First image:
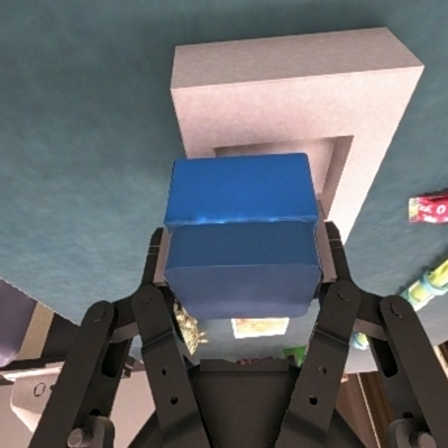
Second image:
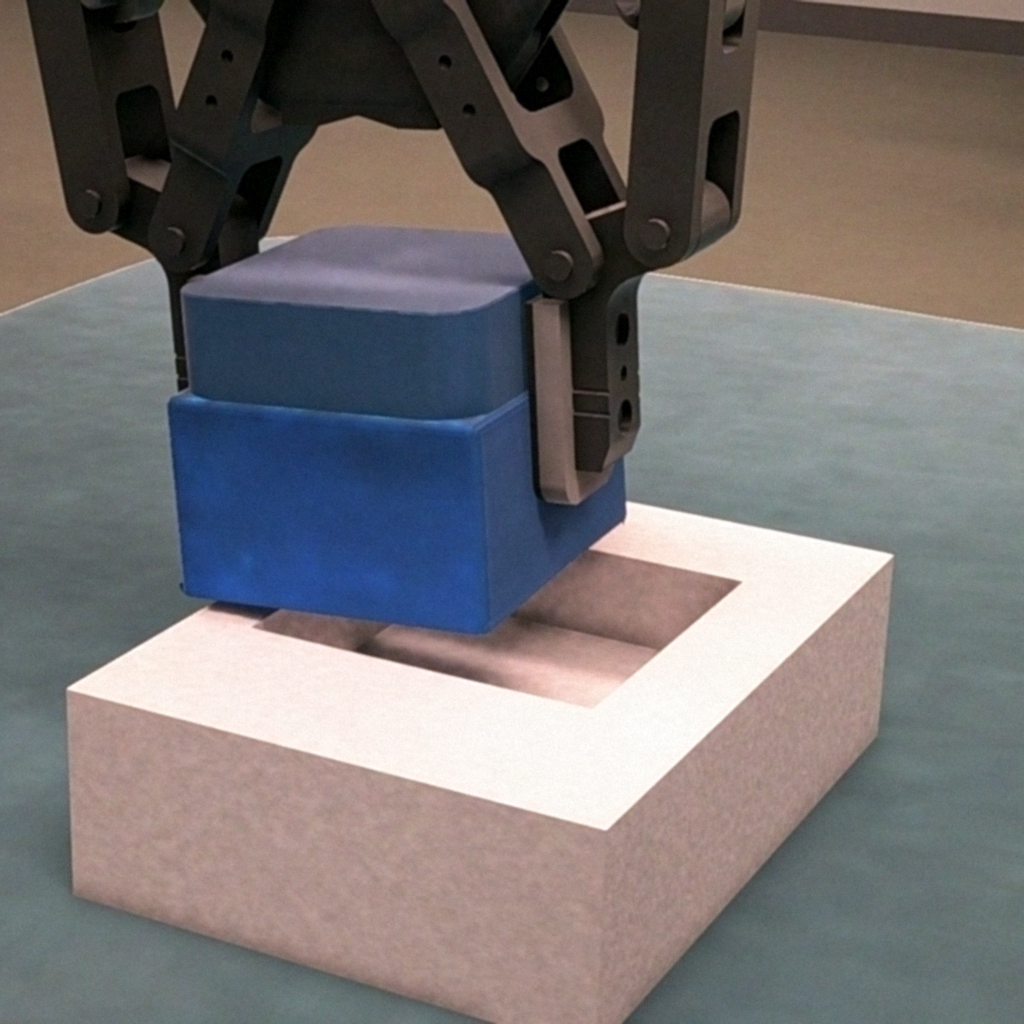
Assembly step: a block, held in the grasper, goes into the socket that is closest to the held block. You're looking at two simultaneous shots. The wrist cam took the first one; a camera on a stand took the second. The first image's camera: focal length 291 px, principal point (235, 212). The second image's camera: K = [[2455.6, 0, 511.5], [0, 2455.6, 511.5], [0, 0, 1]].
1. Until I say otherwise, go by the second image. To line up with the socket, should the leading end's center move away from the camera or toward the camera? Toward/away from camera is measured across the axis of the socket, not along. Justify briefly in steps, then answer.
The second image: leading end at (410, 558), socket at (504, 603)
The first image: leading end at (243, 198), socket at (278, 189)
Let g be the gap along the axis, d the offset away from the second image's camera, and s the offset to the right in the second image
s ≈ -18.0 mm
In the second image it looks 8.0 mm out along the axis: 0.93 g + 0.38 d + 0.01 s = 8.0
In the first image it looks 0.4 mm out along the axis: 0.75 g - 0.64 d - 0.18 s = 0.4
Solving: g = 4.7 mm, d = 10.0 mm
Final answer: Toward

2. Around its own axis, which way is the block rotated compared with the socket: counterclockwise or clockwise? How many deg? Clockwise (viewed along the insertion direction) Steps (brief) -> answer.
Across its leading end, its midline runs from (267, 541) to (561, 576)
Matched to the socket, that would run from (269, 540) to (559, 578)
So it's rolled about 1° counterclockwise
Final answer: Counterclockwise, 1 degree

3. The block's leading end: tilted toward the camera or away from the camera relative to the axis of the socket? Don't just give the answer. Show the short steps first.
Leading end at (410, 558)
50 mm back along its center line: (394, 301)
If it were straight, that would be at (414, 303)
The difference has a component of 1.9 px away from the camera
At about 1.46 px/mm, that's 1.9 / 1.46 = 1.3 mm
Its tail end leans asin(1.3 / 50) = 1° that way, so its leading end points toward the camera
Final answer: Toward
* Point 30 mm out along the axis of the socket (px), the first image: (288, 233)
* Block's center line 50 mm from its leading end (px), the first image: (244, 282)
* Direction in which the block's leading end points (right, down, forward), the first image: [0.01, -0.80, 0.61]
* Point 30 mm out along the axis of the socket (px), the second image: (509, 451)
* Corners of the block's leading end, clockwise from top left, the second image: (179, 595), (346, 492), (627, 523), (485, 636)
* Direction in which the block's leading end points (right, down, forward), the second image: [0.05, 0.95, 0.32]
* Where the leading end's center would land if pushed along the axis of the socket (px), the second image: (409, 581)
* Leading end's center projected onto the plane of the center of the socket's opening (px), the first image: (242, 192)
